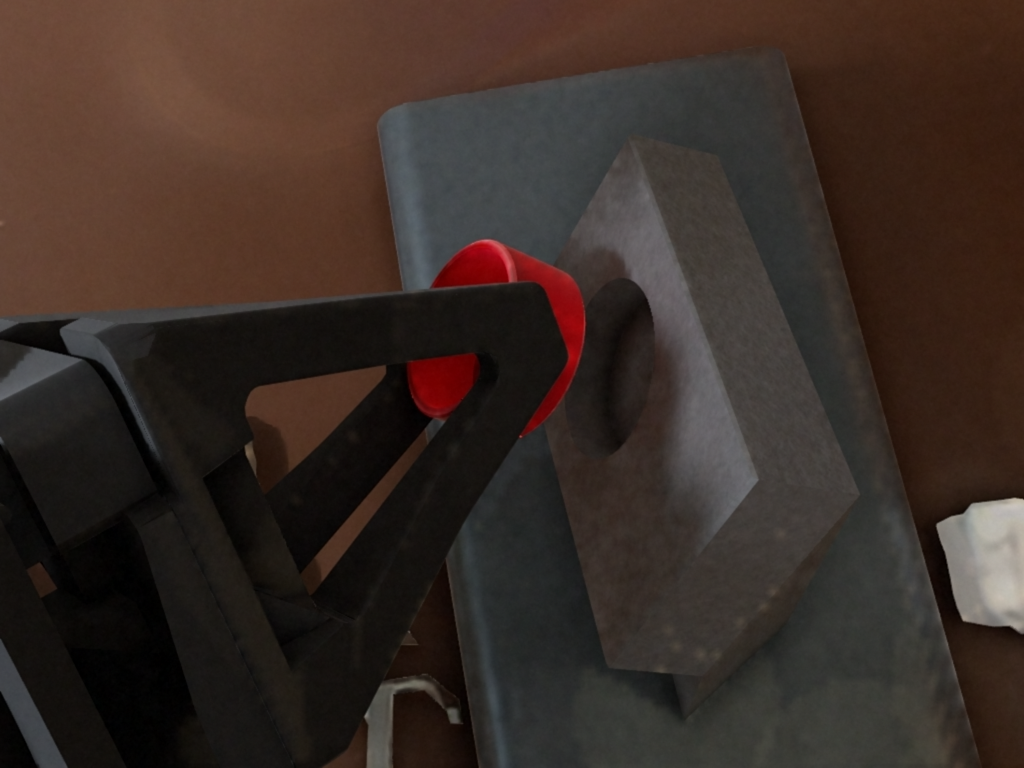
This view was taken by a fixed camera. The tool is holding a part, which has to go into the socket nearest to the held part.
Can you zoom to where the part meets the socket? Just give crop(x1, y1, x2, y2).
crop(380, 210, 760, 590)
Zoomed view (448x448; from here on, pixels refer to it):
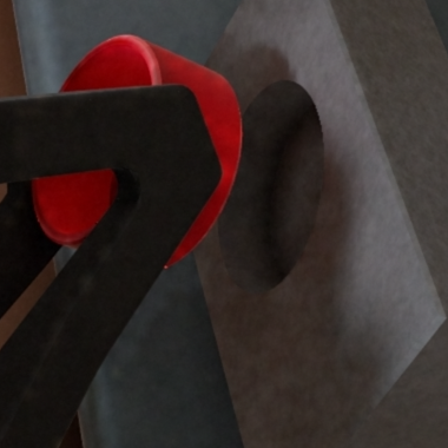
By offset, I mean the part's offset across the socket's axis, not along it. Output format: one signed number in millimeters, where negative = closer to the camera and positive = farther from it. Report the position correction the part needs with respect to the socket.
-5
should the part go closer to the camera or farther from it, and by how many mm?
closer to the camera, 5 mm
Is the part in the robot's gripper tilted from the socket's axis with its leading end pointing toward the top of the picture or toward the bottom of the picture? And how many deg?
9° down
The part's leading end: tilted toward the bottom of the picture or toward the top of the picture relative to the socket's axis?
down
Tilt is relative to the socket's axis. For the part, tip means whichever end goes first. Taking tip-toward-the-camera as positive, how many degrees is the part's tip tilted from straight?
-8 degrees
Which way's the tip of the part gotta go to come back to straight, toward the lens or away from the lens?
Toward
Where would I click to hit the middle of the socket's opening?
[268, 186]
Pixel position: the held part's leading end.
[179, 171]
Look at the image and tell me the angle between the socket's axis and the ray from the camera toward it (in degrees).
62
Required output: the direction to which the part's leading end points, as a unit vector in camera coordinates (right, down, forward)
[0.80, 0.29, 0.53]
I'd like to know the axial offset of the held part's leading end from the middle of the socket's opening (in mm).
12
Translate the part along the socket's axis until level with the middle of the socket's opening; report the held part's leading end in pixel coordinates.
[253, 184]
